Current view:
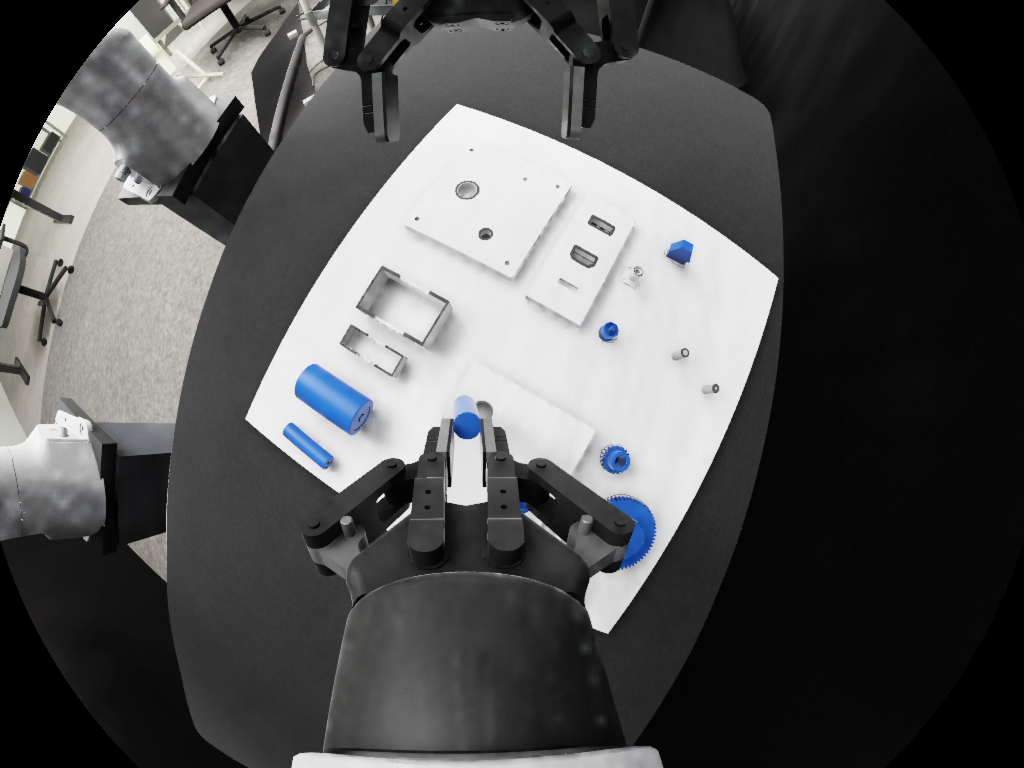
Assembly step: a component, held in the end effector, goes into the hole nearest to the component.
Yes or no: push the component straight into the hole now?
No. Tilt the component's tail end 8° to the left and 14° toward the top of the picture, pivoting on its leading end. Shift the component 10.5 mm to the right and 3.5 mm toward the bottom of the picture. Then push it straight in.
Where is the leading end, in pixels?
[464, 406]
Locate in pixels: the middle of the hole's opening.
[481, 412]
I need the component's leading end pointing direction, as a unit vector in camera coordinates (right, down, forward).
[-0.15, -0.16, 0.97]
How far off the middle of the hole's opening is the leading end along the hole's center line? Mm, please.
Hard to tell from nearly end-on: roughly 16 to 45 mm. A side view would help.
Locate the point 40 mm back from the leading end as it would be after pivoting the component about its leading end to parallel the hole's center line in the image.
[456, 405]
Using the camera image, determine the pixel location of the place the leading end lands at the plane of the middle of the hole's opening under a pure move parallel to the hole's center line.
[467, 407]
